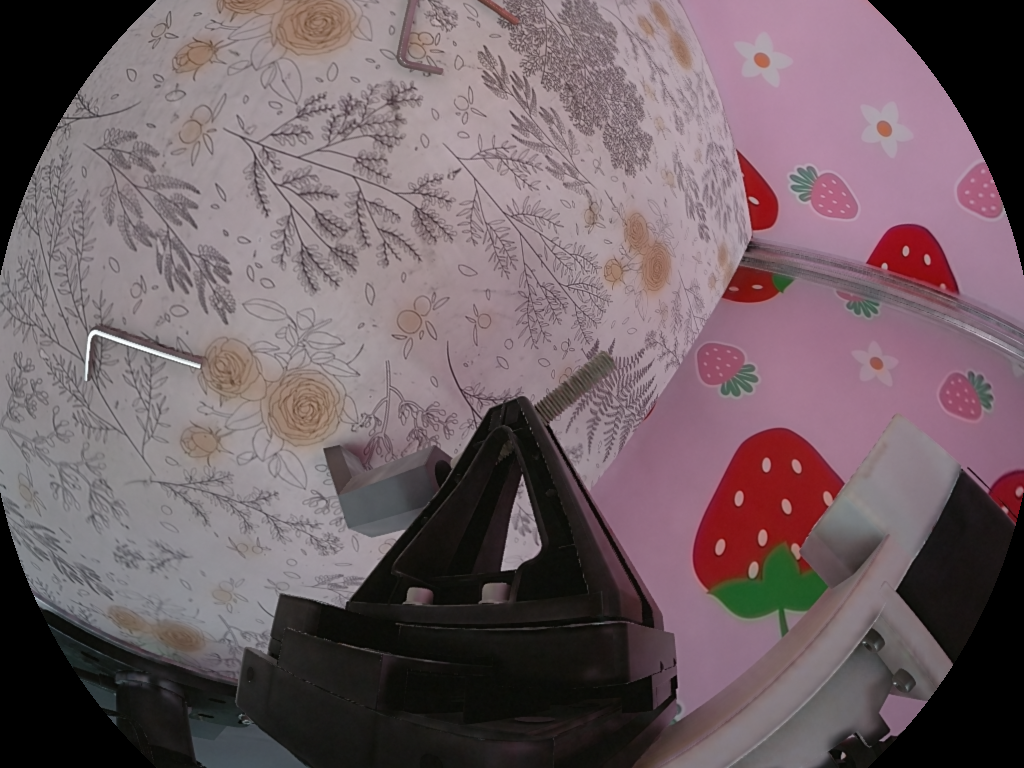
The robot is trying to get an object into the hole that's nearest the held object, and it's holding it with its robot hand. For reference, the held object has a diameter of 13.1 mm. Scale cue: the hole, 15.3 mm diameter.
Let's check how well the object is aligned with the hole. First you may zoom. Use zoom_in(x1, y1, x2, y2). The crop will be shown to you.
zoom_in(350, 360, 580, 590)
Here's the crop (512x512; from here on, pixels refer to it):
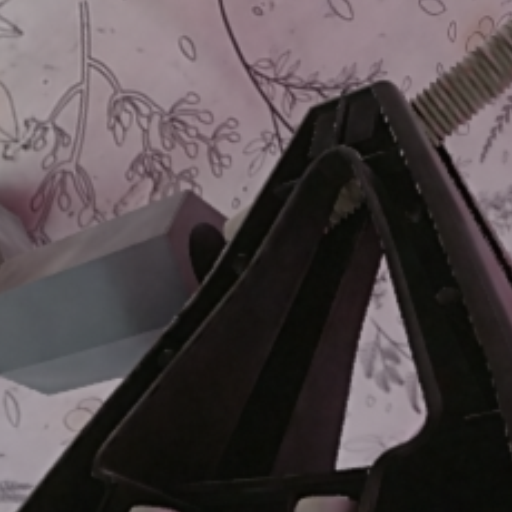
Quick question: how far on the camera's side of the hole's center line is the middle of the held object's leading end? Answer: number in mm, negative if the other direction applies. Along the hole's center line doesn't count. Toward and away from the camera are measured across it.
9
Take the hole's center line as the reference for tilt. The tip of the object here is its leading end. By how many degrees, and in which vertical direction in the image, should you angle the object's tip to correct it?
17° up
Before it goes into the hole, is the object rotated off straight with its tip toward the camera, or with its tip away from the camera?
It's rotated with its tip toward the camera.
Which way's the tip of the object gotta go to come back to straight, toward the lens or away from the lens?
Away
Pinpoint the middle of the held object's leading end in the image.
[249, 258]
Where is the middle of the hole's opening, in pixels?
[215, 265]
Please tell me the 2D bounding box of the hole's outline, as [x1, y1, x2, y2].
[189, 221, 240, 309]
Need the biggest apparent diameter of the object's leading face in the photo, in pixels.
87 px
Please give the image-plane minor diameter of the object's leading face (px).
25 px
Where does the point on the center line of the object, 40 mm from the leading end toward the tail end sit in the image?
[460, 93]
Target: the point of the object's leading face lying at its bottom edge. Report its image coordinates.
[275, 293]
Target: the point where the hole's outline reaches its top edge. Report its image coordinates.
[200, 222]
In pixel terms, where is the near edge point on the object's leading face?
[235, 261]
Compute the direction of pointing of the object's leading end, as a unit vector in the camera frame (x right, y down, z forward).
[-0.78, 0.63, 0.03]
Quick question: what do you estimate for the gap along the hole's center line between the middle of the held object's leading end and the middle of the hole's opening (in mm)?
11 mm
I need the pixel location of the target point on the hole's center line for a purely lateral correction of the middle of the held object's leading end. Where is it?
[270, 246]
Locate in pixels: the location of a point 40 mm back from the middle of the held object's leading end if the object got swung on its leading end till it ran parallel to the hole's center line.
[498, 164]
